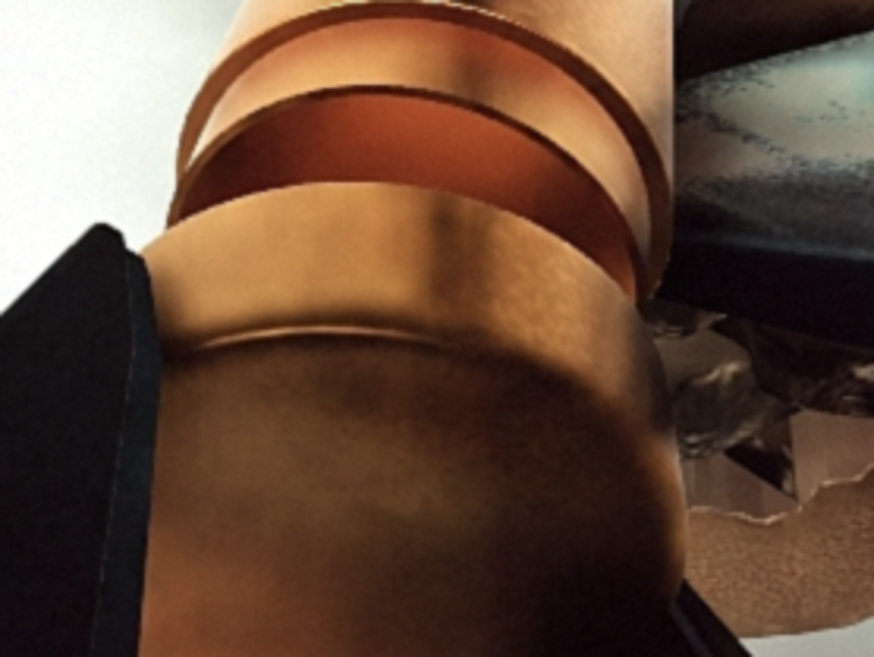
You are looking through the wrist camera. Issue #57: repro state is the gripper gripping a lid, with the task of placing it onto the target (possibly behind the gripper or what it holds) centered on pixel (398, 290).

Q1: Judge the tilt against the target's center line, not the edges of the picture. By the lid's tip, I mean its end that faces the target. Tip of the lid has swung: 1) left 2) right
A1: 1

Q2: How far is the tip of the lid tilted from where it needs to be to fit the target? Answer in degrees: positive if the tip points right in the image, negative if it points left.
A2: -7°

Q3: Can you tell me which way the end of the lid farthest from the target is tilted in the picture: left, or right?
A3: Right
